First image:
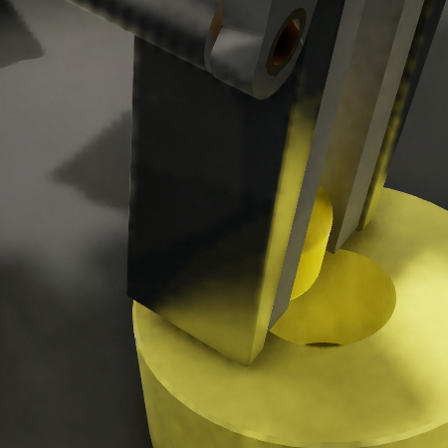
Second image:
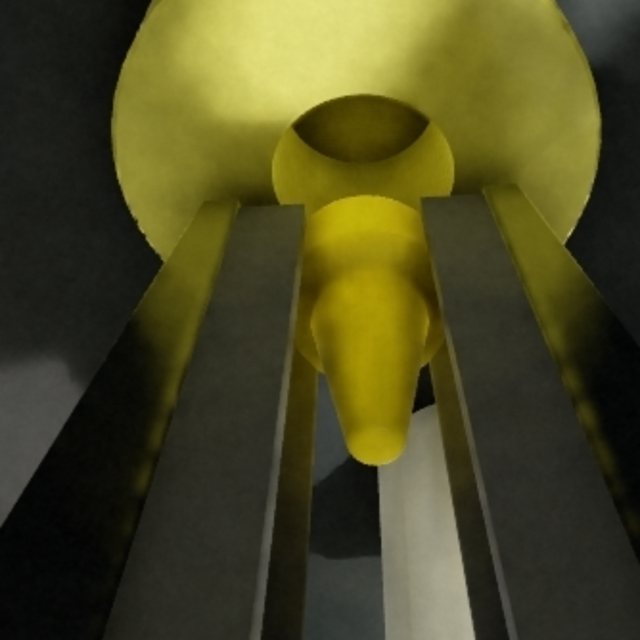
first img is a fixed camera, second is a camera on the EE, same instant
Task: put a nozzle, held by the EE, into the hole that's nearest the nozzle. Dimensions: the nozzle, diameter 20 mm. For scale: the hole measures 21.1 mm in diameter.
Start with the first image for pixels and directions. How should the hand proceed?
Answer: Tilt the nozzle's back end 10° left and 7° farther from the camera, pivoting on its leading end. Move the nozzle 0.98 cm right and 0.66 cm closer to the camera. Then guide it straight in.
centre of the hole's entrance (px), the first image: (322, 294)
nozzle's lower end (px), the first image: (253, 256)
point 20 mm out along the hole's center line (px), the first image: (320, 186)
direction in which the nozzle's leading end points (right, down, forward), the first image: [-0.06, 0.71, 0.70]
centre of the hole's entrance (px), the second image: (364, 178)
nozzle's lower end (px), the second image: (367, 268)
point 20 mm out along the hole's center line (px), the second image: (370, 290)
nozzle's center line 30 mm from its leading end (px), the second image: (375, 417)
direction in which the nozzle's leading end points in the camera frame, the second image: [-0.09, -0.51, 0.85]
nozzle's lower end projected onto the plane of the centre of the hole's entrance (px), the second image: (366, 257)
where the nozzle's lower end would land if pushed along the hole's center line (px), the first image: (254, 266)
